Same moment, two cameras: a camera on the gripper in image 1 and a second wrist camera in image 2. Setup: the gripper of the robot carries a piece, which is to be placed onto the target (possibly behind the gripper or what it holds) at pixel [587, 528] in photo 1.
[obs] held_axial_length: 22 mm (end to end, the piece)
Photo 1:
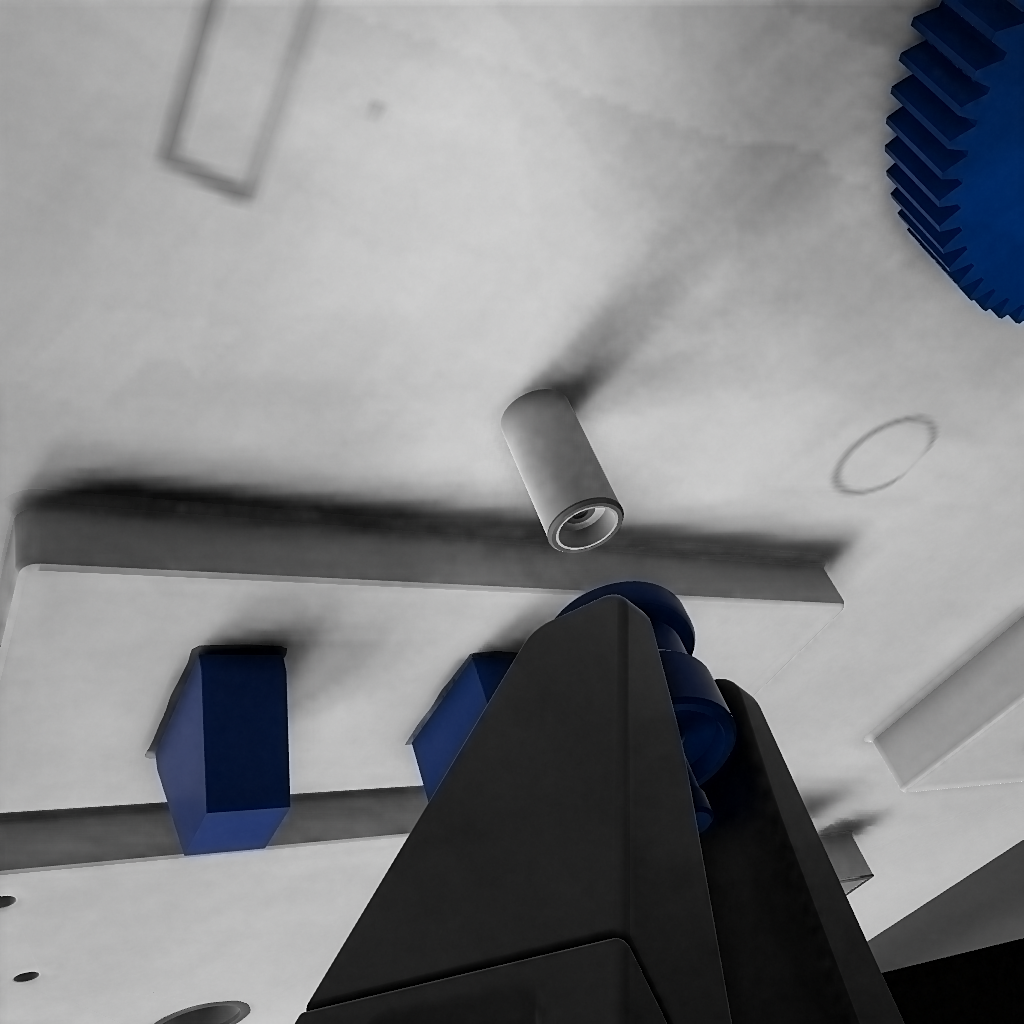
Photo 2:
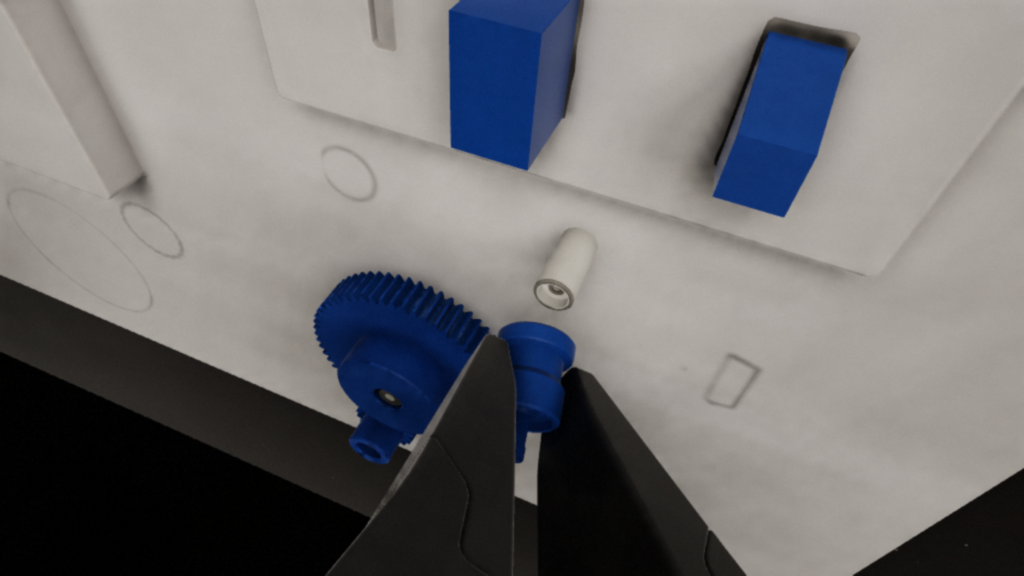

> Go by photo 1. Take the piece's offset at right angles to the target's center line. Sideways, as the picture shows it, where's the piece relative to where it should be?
Too far left

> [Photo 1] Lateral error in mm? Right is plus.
-2 mm

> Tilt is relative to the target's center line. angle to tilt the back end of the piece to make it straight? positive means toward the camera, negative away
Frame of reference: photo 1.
-14.8°
